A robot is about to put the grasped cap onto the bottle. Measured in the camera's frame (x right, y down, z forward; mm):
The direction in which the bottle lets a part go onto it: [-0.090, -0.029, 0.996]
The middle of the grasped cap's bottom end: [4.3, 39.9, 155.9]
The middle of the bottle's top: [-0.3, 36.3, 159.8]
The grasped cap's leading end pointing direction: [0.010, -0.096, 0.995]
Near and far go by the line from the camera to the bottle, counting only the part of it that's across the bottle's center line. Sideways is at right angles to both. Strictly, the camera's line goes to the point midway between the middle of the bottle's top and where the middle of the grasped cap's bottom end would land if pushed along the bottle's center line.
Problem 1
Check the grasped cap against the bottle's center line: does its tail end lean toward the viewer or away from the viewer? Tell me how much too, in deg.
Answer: 2° away
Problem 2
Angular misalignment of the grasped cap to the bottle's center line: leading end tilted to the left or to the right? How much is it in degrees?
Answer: 7° right
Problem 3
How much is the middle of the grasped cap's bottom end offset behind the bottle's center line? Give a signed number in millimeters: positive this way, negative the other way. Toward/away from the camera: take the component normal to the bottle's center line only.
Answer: 5
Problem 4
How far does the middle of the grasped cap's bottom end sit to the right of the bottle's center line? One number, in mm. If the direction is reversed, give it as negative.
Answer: 3
